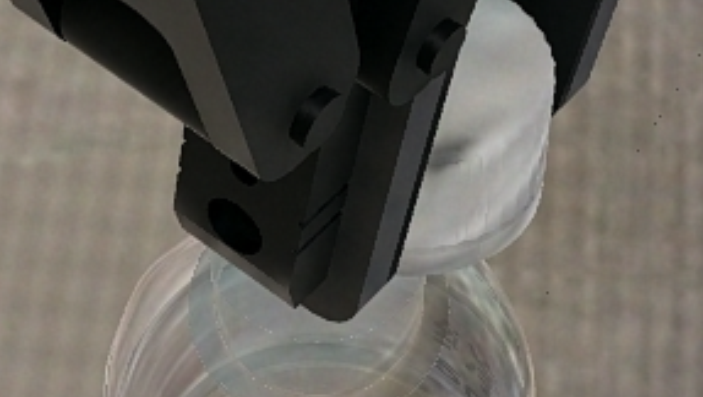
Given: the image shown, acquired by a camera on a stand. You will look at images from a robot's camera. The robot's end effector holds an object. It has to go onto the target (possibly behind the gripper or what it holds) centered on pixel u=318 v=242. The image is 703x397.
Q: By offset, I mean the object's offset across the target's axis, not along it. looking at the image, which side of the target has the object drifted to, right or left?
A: right
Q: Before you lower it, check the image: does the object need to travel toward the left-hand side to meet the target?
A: Yes
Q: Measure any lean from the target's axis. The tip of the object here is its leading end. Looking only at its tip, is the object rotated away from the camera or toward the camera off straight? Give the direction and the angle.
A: Toward the camera, 15°
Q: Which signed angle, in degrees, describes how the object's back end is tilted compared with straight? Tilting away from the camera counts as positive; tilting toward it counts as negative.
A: +15°
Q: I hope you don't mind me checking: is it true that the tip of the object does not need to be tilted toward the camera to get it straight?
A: Yes
